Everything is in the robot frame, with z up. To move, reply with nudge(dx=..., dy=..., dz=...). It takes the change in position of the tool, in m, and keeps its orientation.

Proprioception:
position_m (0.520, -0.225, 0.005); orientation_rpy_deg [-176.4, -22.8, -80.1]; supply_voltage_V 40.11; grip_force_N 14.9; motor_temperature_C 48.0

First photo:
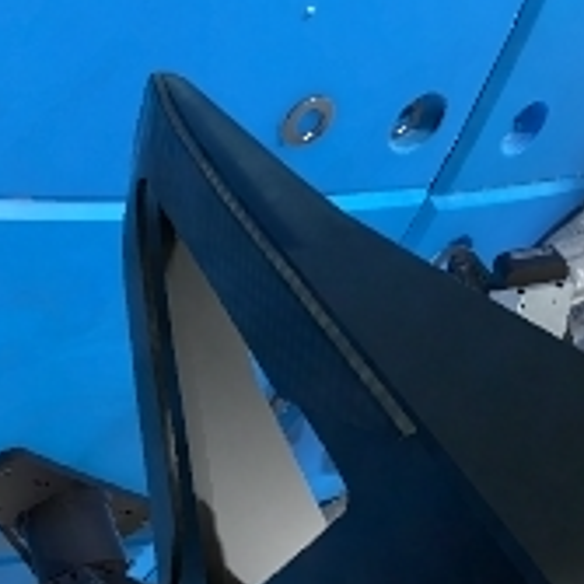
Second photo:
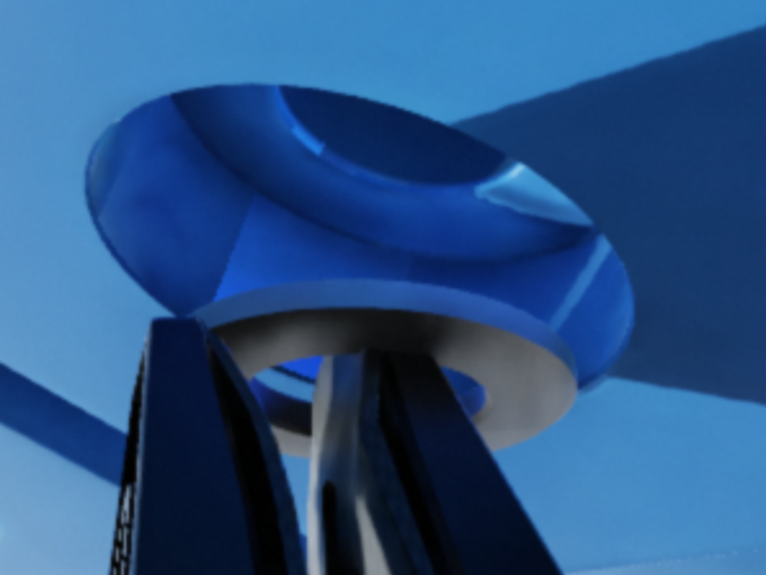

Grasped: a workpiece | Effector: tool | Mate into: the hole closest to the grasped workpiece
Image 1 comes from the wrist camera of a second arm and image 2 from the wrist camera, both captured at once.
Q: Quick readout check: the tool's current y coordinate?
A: -0.225 m
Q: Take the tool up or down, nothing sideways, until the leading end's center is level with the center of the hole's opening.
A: nudge(dx=0.000, dy=0.000, dz=-0.005)
